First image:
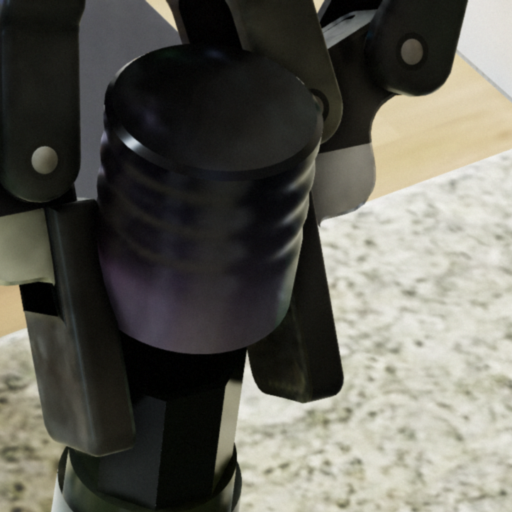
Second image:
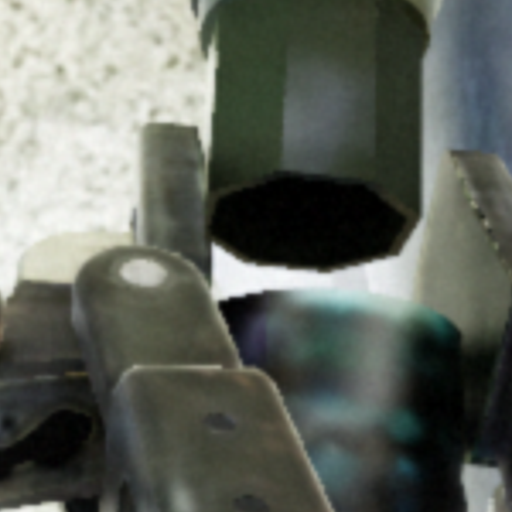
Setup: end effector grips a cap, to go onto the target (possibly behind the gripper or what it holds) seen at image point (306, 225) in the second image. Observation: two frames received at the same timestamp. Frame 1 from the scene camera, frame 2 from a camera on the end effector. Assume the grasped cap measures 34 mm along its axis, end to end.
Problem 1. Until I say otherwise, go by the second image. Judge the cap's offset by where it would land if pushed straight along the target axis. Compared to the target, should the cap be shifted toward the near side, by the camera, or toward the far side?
Toward the near side, 2.2 mm.

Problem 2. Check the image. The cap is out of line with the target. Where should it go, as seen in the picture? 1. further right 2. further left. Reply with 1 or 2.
2
